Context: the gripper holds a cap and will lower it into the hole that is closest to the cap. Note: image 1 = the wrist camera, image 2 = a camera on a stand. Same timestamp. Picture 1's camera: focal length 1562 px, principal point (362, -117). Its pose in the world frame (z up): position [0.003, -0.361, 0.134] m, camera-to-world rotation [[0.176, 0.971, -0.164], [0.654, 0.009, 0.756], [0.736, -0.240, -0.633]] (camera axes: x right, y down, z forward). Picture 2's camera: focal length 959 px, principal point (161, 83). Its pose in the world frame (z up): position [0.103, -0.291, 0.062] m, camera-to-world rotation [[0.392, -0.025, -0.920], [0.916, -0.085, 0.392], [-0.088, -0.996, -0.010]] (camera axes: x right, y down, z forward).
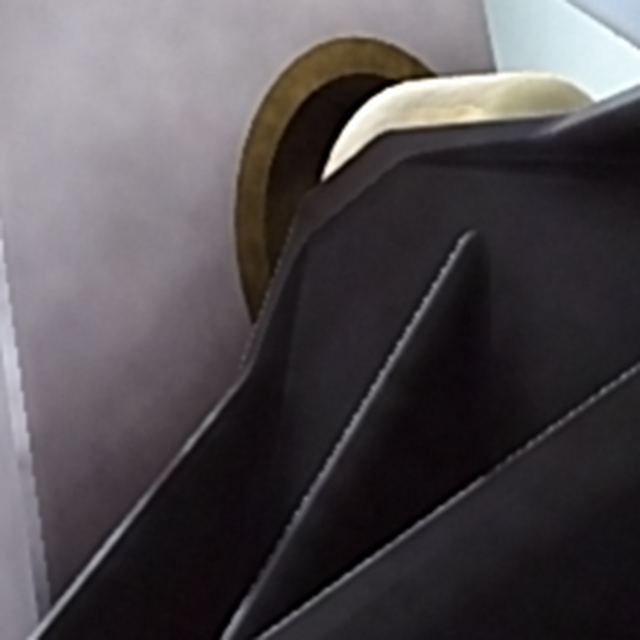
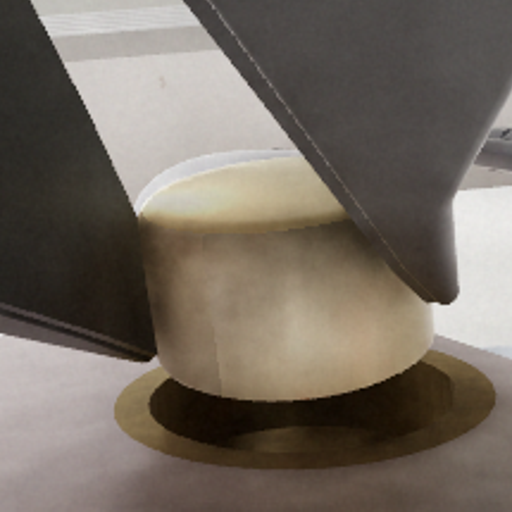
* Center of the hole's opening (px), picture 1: (381, 234)
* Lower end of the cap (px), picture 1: (425, 233)
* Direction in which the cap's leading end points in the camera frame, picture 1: [-0.68, 0.15, 0.71]
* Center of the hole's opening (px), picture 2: (299, 391)
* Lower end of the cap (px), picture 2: (293, 336)
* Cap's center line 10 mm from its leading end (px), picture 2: (282, 248)
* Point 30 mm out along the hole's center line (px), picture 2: (275, 118)
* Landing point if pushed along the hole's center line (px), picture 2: (298, 393)
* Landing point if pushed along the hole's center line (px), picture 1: (379, 239)
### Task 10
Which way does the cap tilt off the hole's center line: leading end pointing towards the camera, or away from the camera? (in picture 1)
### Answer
Away
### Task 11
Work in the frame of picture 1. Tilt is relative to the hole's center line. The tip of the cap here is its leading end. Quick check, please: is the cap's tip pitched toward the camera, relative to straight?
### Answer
No
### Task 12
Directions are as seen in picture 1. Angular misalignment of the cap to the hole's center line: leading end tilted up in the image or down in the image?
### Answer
Up
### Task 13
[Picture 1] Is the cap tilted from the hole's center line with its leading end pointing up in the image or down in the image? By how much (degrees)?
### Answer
6 degrees up
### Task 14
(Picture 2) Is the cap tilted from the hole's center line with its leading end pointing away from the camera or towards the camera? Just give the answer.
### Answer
Away
